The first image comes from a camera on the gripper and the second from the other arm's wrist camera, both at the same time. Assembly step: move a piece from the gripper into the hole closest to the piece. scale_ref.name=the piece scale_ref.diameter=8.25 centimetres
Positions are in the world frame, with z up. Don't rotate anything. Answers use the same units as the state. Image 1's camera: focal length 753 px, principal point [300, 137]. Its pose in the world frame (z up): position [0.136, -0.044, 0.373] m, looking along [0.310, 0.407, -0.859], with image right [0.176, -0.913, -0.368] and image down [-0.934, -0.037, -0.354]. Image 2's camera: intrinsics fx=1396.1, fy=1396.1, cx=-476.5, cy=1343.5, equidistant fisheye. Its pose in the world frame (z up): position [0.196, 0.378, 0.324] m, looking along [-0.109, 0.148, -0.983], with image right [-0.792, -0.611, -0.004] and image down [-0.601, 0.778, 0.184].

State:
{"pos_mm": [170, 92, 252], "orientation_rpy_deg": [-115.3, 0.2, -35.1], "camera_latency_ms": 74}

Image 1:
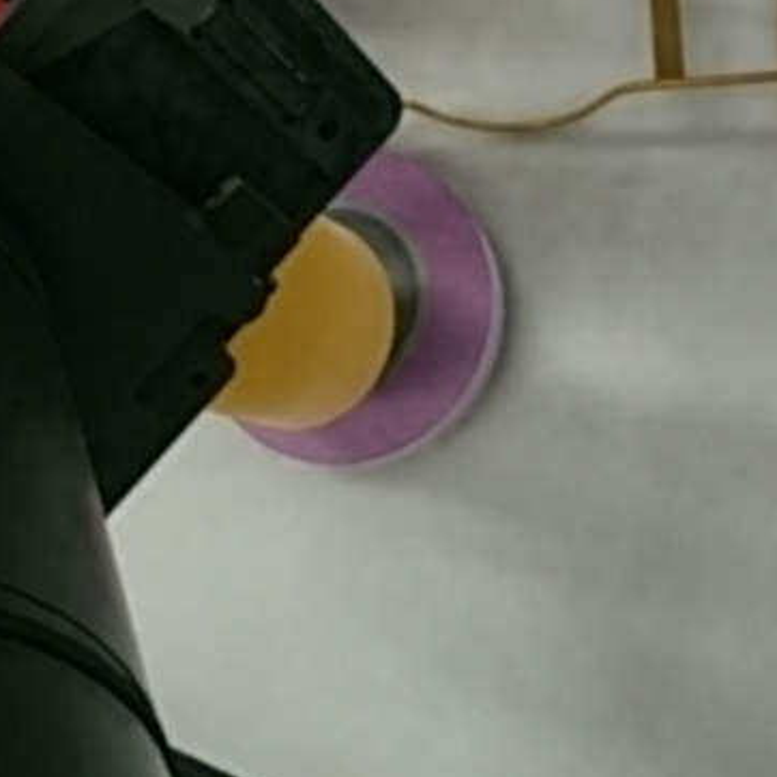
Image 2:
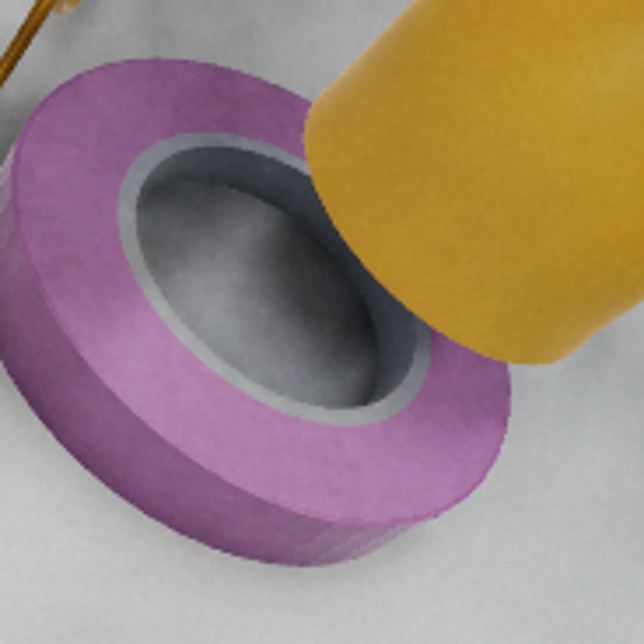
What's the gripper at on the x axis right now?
170 mm
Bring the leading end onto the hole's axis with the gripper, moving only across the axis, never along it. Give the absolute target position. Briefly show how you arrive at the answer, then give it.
Now at [170, 92, 252]
Move by [19, 7, 0]
x: 170 + 19 = 189
y: 92 + 7 = 99
z: 252 + 0 = 252
Answer: [189, 99, 252]
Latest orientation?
[-115.3, 0.2, -35.1]
